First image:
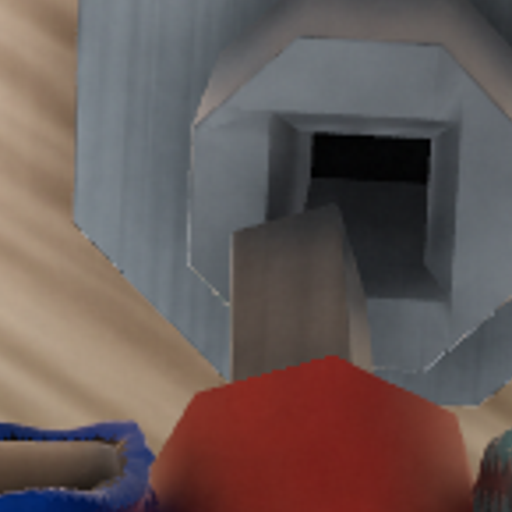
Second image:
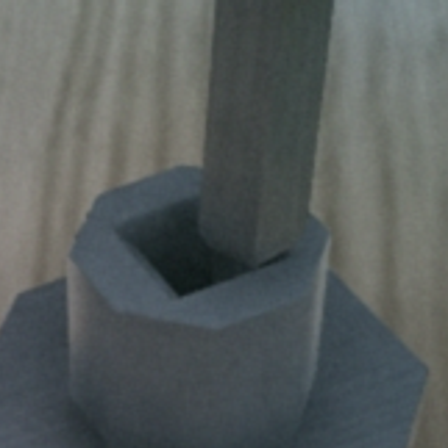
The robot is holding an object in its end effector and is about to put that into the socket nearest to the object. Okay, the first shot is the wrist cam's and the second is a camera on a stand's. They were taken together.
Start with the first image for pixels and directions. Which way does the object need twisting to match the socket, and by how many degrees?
Clockwise, 18°

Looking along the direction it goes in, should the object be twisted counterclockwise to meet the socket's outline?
No.

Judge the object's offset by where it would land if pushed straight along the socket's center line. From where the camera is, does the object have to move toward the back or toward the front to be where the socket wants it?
front

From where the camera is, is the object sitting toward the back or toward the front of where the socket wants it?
back

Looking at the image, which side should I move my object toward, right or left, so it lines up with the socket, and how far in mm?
Right, 3.8 mm

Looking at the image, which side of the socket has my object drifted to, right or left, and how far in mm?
Left, 3.8 mm

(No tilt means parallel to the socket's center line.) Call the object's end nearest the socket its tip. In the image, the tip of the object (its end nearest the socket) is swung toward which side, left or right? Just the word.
left

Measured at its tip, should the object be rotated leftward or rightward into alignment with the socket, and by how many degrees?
Rightward, 6°

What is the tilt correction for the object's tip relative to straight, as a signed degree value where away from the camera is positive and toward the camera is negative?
+4°
